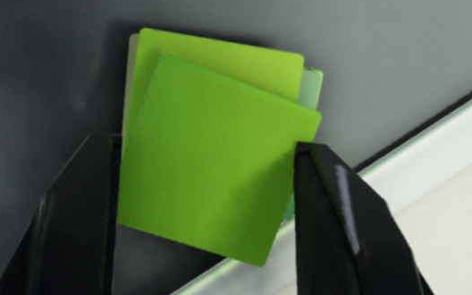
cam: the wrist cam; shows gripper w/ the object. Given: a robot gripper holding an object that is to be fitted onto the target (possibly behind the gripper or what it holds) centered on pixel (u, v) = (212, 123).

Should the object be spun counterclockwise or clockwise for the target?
Counterclockwise
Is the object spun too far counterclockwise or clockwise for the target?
Clockwise
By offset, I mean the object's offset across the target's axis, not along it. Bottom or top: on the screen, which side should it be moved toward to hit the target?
top
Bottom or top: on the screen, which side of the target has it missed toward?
bottom
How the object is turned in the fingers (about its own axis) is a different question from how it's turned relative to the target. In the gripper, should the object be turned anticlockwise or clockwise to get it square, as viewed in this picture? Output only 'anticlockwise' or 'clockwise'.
anticlockwise
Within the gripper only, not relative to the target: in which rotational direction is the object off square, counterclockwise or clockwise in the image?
Clockwise
